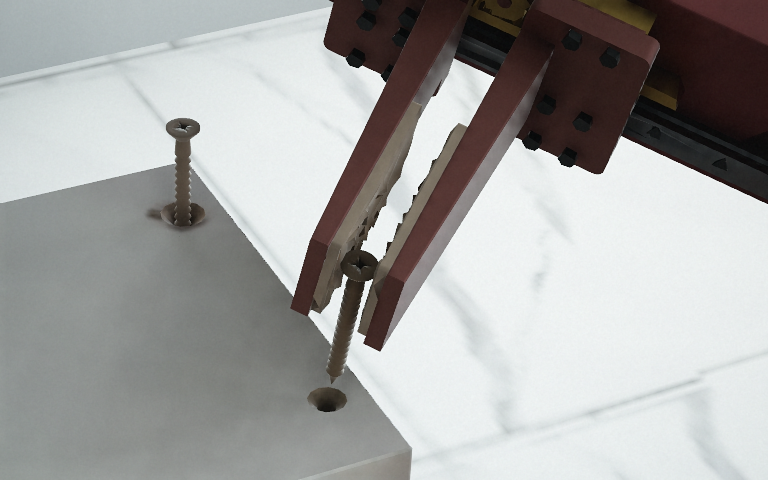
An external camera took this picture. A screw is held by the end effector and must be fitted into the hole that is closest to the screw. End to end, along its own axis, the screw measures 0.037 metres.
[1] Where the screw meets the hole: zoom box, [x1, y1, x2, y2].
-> [190, 230, 400, 440]
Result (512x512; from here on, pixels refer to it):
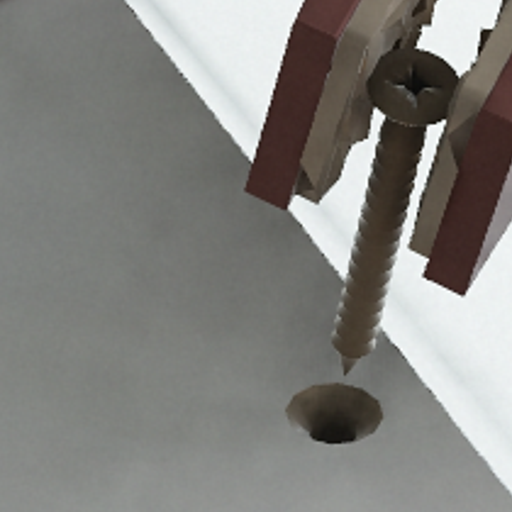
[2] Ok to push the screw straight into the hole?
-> No. Swing the screw's top 7° left and 14° to the far side, pivoting on its leading end. Move the screw 0.7 mm left and 2.3 mm to the near side. Then slide it straight in.
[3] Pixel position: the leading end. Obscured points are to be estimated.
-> (344, 376)
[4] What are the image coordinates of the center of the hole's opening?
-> (334, 413)
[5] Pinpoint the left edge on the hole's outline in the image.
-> (292, 411)
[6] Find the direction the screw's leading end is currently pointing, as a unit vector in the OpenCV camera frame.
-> [-0.16, 0.64, 0.75]
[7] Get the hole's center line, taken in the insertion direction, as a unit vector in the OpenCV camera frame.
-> [-0.05, 0.82, 0.57]
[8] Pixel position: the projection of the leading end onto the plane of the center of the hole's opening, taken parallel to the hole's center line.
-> (343, 395)
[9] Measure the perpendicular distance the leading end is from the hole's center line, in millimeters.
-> 2.4 mm
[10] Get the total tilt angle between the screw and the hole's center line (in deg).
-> 16°
